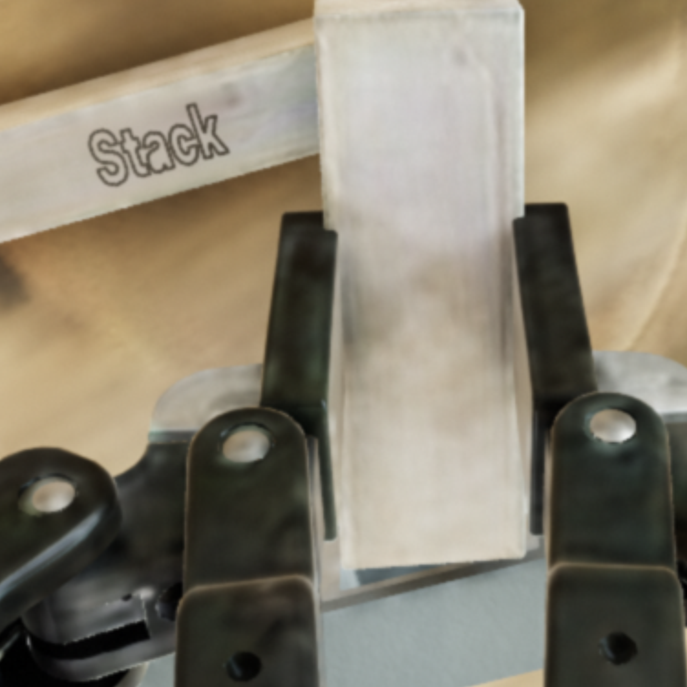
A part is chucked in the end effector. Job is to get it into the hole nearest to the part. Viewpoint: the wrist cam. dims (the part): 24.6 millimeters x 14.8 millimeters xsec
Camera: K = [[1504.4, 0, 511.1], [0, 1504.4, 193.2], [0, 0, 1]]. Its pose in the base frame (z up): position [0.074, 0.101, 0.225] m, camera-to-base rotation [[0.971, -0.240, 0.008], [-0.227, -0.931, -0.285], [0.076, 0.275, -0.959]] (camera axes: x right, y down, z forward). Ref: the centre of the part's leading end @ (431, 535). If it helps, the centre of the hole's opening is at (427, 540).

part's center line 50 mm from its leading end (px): (421, 194)
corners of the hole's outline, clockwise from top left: (342, 534), (510, 493), (519, 546), (339, 591)
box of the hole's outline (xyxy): [339, 493, 519, 591]
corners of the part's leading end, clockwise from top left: (341, 512), (513, 501), (526, 559), (341, 572)
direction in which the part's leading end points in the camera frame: [0.01, 0.94, 0.34]
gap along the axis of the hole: 5.2 mm
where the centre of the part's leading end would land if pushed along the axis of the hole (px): (440, 568)

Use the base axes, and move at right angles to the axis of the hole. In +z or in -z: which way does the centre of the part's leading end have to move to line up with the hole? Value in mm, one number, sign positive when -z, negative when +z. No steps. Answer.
8.5

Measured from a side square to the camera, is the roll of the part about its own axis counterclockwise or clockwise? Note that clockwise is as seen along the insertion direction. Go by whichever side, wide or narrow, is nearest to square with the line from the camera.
counterclockwise

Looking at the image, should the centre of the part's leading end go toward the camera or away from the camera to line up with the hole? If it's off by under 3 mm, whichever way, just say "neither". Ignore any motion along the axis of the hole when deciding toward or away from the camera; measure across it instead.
away

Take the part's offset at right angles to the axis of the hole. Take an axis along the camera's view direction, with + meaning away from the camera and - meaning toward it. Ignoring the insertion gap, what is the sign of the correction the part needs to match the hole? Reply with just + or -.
+

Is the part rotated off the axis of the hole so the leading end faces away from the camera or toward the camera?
away

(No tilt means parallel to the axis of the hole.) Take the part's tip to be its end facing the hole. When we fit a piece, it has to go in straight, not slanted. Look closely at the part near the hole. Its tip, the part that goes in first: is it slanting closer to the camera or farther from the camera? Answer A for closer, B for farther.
B

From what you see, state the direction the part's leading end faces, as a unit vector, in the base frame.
[-0.22, -0.97, -0.07]

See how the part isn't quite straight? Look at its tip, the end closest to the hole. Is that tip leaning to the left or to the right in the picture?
Left

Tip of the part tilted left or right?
Left

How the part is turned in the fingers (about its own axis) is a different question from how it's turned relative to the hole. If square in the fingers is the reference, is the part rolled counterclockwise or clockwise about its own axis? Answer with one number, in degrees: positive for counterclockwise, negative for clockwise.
3

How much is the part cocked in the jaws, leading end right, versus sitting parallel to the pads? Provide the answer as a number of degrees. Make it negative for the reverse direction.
0
